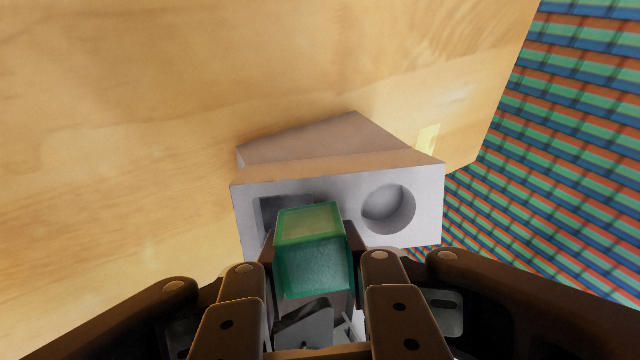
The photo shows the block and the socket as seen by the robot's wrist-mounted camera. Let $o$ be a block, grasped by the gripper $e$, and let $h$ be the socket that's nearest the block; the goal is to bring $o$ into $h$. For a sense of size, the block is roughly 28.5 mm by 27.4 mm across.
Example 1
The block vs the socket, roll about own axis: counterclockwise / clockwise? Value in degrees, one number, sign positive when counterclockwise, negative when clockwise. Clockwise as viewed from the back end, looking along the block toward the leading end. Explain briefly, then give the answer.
Across its leading end, its midline runs from [283, 233] to [340, 223]
Matched to the socket, that would run from [283, 231] to [340, 225]
So it's rolled about 4° counterclockwise
=> 4
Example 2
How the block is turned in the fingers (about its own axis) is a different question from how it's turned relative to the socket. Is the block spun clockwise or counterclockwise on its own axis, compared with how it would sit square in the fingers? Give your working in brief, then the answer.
Across its leading end, its midline runs from [283, 233] to [340, 223]
Square in the fingers, that would run from [283, 231] to [340, 225]
So it's rolled about 5° counterclockwise
=> counterclockwise
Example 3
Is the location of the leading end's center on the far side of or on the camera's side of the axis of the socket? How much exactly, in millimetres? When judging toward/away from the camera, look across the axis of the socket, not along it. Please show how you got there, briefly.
Leading end at [311, 228], socket at [285, 221]
Gap along the axis ≈ 3.3 mm
Pushed straight in, it lands at [311, 225]
Its miss has a component of 3.9 px away from the camera
Scale that way ≈ 1.79 px/mm
Offset = 3.9 / 1.79 = 2.2 mm
=> far side, 2.2 mm
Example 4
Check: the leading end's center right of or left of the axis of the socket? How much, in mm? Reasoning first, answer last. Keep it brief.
Leading end at [311, 228], socket at [285, 221]
Gap along the axis ≈ 3.3 mm
Pushed straight in, it lands at [311, 225]
Its miss has a component of 25.8 px right
Scale that way ≈ 1.98 px/mm
Offset = 25.8 / 1.98 = 13.0 mm
=> right, 13.0 mm
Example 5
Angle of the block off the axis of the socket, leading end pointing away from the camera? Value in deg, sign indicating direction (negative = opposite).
-5
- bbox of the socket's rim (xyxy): [251, 191, 318, 249]
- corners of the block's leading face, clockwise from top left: [277, 209], [336, 199], [343, 245], [289, 255]
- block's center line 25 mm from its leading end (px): [314, 262]
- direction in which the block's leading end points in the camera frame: [-0.07, -0.37, 0.93]
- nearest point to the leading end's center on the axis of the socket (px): [285, 224]
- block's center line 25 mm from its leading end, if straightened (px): [314, 257]
